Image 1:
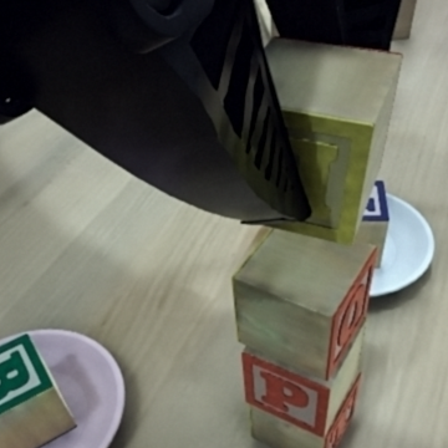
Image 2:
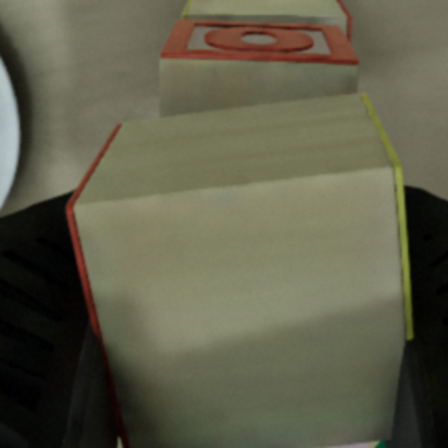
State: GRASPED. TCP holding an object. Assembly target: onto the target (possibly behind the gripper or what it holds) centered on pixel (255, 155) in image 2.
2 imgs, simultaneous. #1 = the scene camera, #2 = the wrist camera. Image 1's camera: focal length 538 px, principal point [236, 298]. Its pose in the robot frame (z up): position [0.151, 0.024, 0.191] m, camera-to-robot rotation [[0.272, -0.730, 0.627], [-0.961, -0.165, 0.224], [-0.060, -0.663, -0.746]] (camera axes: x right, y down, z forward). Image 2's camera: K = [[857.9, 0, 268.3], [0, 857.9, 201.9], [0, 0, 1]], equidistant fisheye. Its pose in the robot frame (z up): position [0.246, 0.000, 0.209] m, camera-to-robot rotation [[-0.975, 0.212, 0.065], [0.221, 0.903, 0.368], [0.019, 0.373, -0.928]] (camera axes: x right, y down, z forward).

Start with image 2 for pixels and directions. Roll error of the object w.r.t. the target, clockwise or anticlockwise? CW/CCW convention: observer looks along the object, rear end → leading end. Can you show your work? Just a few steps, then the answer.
Across its leading end, its midline runs from [137, 233] to [376, 204]
Matched to the target, that would run from [135, 214] to [376, 223]
So it's rolled about 10° anticlockwise
Answer: Anticlockwise
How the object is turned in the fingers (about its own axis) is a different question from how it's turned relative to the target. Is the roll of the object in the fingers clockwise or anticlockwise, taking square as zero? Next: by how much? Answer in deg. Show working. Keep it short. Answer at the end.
Across its leading end, its midline runs from [137, 233] to [376, 204]
Square in the fingers, that would run from [135, 218] to [376, 219]
So it's rolled about 7° anticlockwise
Answer: 7 degrees anticlockwise
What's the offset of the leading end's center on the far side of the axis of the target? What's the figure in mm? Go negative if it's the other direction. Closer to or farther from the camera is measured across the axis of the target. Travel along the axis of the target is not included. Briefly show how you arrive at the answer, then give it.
Image 2: leading end at [255, 219], target at [255, 155]
Image 1: leading end at [307, 192], target at [305, 261]
Let g be the gap along the axis, d the offset away from image 2's camera, and s the offset to the right in image 2
s ≈ -0.1 mm
In image 2 it looks 8.0 mm out along the axis: 0.32 g + 0.95 d = 8.0
In image 1 it looks 16.6 mm out along the axis: 0.71 g + 0.25 d - 0.65 s = 16.6
Solving: g = 23.1 mm, d = 0.7 mm
Answer: 0.7
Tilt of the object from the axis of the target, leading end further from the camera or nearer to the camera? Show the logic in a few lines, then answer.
Leading end at [255, 219]
20 mm back along its center line: [253, 290]
If it were straight, that would be at [257, 295]
The difference has a component of 5.0 px nearer to the camera
At about 8.58 px/mm, that's 5.0 / 8.58 = 0.6 mm
Its rear end leans asin(0.6 / 20) = 2° that way, so its leading end points further from the camera
Answer: Further
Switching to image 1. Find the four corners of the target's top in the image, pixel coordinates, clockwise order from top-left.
[281, 214], [379, 246], [335, 318], [230, 277]
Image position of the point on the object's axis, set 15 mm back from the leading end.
[312, 136]
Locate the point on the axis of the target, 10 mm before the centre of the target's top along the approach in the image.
[307, 233]
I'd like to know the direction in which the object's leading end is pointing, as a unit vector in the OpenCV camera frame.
[0.03, 0.66, 0.75]
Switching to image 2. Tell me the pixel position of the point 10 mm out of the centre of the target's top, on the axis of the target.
[256, 178]
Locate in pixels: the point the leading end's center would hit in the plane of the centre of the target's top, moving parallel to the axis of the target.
[255, 159]
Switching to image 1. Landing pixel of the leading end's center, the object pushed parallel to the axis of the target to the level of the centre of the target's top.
[303, 260]
